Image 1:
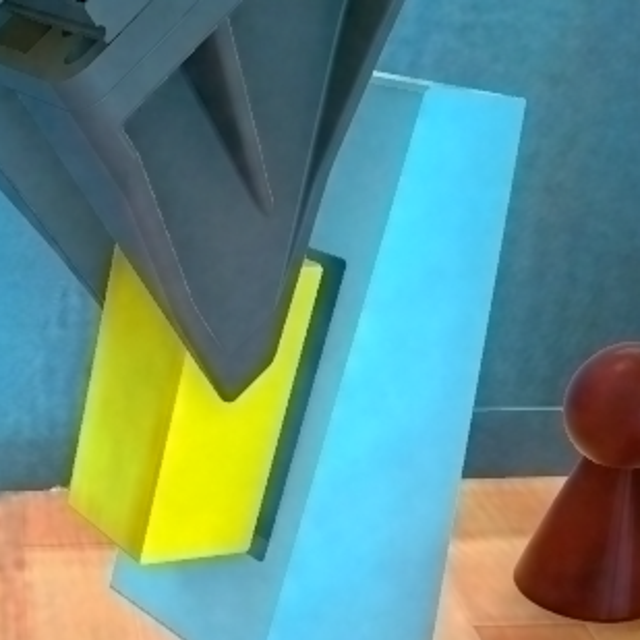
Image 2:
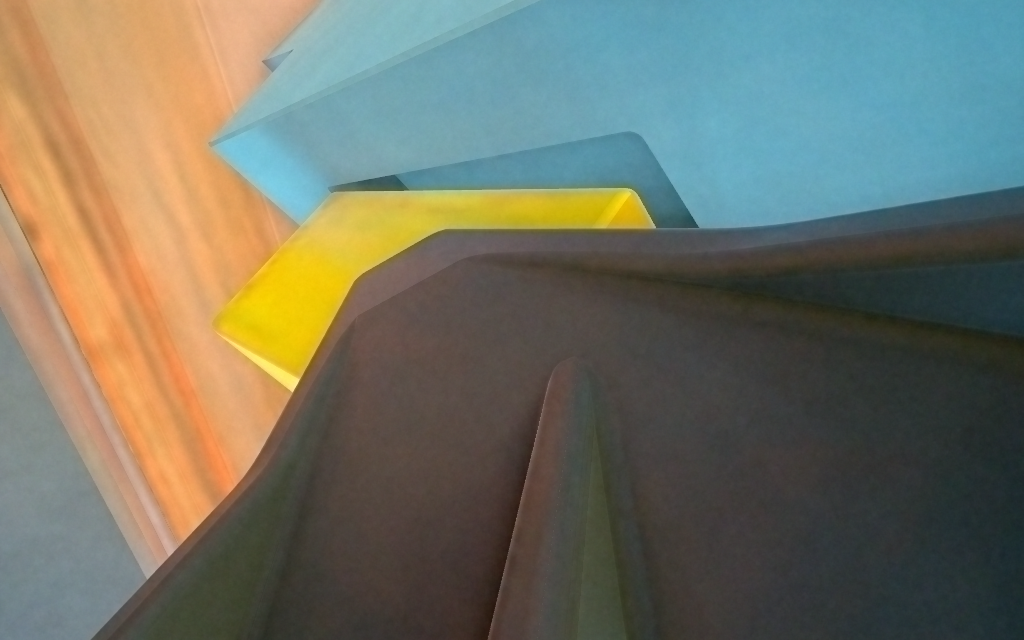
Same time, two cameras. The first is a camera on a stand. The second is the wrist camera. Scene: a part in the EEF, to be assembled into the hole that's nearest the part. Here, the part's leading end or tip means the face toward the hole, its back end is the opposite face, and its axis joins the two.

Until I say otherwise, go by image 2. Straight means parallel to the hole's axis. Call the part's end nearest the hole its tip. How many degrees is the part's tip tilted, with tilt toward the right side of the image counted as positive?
5°
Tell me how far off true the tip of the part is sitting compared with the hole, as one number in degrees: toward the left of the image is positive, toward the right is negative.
-5°
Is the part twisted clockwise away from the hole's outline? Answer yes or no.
Yes
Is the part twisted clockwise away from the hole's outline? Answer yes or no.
Yes
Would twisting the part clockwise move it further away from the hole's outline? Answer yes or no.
Yes
